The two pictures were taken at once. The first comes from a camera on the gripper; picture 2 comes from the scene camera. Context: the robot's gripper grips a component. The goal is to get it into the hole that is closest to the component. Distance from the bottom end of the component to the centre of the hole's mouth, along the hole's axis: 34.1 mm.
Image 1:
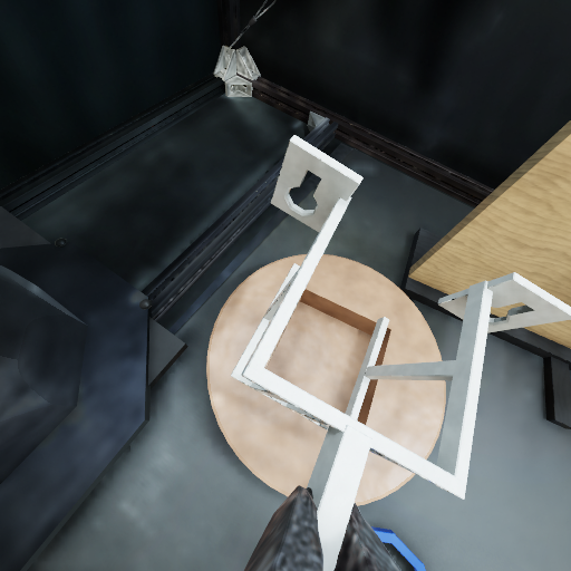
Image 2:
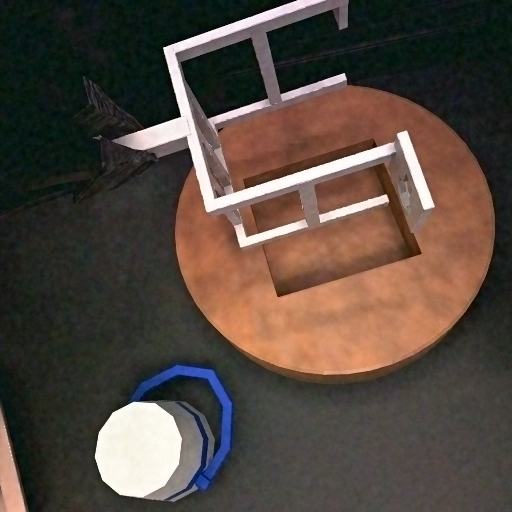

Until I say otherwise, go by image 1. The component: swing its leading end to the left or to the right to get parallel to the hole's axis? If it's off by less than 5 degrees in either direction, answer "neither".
Right

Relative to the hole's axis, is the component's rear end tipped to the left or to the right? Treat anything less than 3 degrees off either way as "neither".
Right

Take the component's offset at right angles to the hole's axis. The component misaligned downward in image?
Yes

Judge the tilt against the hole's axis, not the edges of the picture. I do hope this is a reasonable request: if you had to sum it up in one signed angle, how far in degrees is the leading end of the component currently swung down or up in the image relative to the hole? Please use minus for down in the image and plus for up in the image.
+7°
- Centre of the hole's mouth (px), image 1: (330, 353)
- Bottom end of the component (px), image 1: (315, 345)
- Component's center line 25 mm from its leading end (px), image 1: (333, 340)
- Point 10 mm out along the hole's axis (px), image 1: (334, 350)
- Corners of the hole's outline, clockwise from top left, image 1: (304, 288), (391, 329), (363, 435), (259, 381)
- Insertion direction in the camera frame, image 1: [-0.12, 0.45, 0.89]
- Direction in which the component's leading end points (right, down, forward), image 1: [-0.25, 0.33, 0.91]
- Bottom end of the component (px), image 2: (294, 163)
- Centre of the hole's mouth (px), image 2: (327, 214)
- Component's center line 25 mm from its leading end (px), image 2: (289, 144)
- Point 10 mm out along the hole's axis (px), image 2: (326, 206)
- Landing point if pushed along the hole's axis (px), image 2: (299, 195)
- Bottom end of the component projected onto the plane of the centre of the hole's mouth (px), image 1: (304, 357)
